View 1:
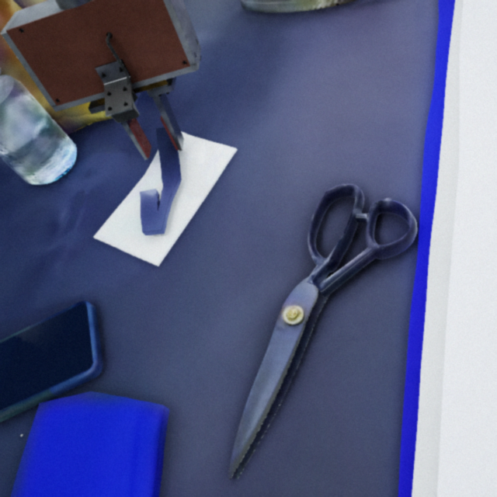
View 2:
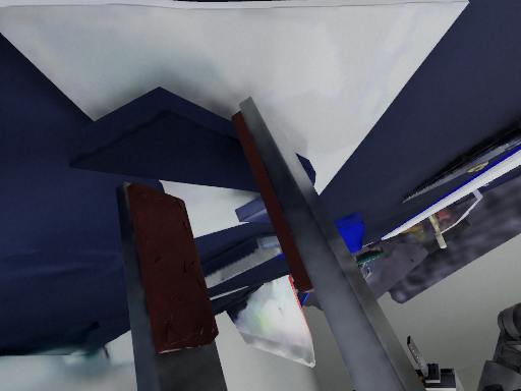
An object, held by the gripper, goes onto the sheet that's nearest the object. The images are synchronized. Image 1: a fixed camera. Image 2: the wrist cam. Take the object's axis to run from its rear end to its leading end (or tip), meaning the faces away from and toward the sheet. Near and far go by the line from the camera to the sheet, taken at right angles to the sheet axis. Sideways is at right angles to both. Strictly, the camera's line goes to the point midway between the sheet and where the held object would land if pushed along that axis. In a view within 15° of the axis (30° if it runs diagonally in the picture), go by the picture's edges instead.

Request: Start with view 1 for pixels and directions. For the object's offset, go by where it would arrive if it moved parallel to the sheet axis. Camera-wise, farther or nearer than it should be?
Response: Farther

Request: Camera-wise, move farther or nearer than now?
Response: Nearer

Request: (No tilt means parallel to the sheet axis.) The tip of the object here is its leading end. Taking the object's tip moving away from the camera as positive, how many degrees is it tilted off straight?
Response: 3°

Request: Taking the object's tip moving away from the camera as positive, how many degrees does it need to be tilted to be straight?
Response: -3°

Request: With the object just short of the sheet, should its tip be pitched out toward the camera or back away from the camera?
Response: Out toward the camera

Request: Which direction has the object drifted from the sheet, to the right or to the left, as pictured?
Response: It has drifted to the right.

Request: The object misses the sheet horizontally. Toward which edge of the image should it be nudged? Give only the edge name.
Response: left
